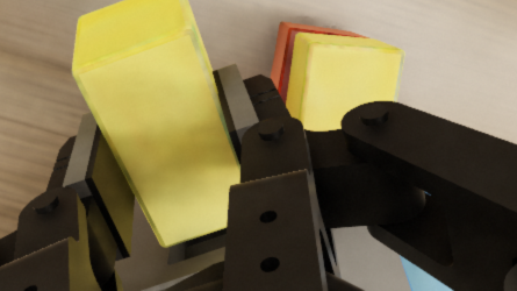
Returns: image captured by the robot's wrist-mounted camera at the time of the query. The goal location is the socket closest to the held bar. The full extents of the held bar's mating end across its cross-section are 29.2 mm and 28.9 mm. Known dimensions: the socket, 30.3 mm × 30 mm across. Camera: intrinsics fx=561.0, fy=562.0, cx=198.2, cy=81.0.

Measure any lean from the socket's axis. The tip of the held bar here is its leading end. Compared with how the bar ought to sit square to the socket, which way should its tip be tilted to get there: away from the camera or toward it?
Toward it

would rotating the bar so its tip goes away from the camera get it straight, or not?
no

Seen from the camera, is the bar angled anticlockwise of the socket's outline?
Yes

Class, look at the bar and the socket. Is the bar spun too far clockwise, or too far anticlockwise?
anticlockwise

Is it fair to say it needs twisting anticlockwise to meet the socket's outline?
No

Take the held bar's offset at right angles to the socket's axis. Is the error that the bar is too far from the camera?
No

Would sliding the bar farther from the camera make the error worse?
No

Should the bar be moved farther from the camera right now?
Yes
